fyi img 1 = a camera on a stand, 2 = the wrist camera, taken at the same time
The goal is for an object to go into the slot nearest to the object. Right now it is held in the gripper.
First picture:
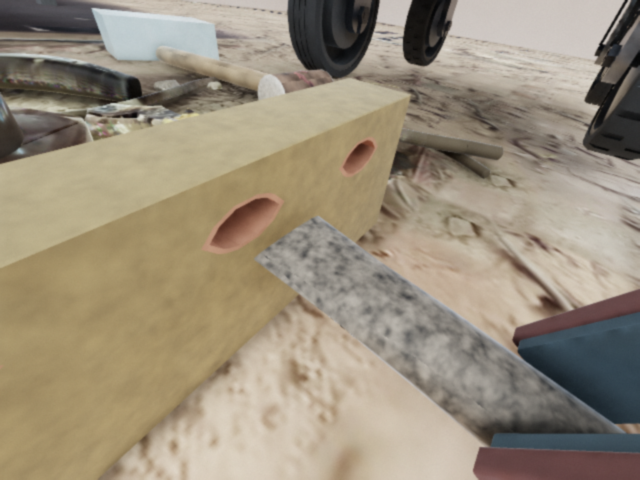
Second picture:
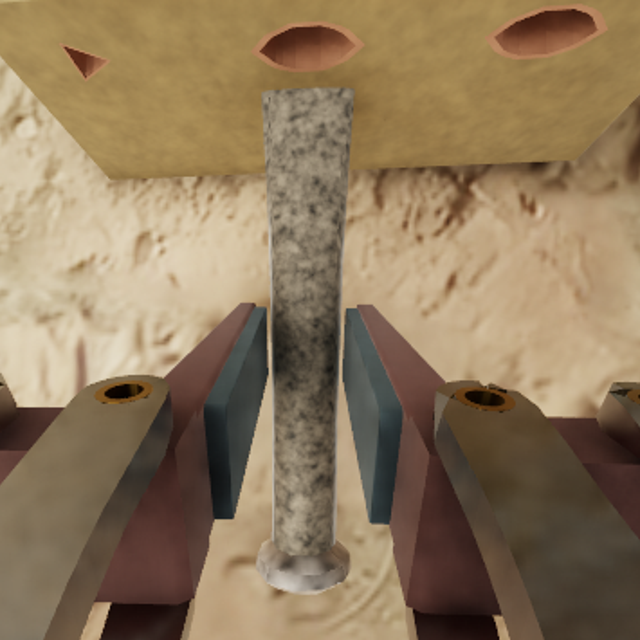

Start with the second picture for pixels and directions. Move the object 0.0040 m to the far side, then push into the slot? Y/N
No. Tilt the object's rear end 8.9 degrees to the near side, pivoting on its leading end. Then make that move, and guide it straight in.
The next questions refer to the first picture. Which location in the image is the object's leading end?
(288, 234)
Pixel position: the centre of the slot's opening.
(247, 222)
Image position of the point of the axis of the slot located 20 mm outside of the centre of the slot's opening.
(302, 255)
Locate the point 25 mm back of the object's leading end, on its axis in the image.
(368, 296)
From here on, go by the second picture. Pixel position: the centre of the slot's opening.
(307, 48)
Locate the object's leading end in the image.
(307, 90)
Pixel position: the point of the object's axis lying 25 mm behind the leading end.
(306, 191)
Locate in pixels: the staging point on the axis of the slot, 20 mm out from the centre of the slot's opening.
(307, 119)
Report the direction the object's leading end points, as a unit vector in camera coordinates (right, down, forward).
[0.01, -1.00, -0.09]
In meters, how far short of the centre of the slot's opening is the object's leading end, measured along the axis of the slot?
0.0151 m
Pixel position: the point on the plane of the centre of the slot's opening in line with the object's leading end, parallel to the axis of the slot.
(307, 34)
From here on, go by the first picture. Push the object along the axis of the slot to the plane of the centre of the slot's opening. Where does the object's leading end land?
(247, 210)
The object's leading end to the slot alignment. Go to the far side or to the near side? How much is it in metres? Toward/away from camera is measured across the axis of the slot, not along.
0.0029 m to the far side
